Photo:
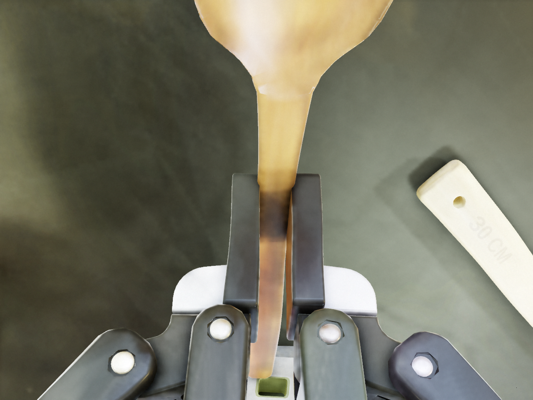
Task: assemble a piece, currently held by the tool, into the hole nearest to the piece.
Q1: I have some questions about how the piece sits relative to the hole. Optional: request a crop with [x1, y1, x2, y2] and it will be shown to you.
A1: [200, 300, 300, 400]
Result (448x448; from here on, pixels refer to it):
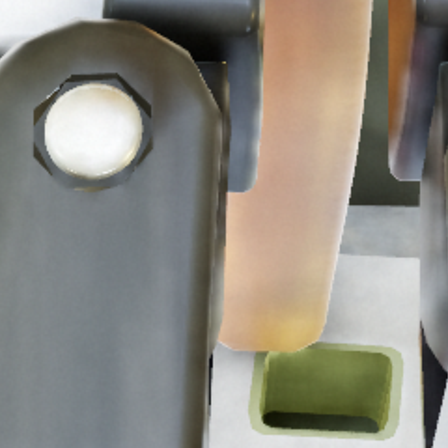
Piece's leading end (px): (266, 324)
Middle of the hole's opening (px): (326, 389)
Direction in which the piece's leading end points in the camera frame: [-0.04, 0.63, 0.78]
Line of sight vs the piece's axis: 21°
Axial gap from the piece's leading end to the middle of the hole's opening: 0.0011 m
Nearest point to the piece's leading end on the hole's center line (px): (327, 386)
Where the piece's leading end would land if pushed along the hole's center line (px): (266, 328)
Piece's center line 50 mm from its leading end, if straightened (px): (287, 104)
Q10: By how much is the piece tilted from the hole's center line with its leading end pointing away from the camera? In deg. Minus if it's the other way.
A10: -1
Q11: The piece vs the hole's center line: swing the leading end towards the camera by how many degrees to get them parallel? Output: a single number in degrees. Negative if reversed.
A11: -1
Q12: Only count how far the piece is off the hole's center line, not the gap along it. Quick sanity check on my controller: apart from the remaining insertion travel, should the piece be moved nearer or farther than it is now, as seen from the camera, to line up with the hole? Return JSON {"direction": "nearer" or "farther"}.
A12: {"direction": "nearer"}
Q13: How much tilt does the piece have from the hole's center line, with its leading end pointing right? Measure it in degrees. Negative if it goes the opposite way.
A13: 0
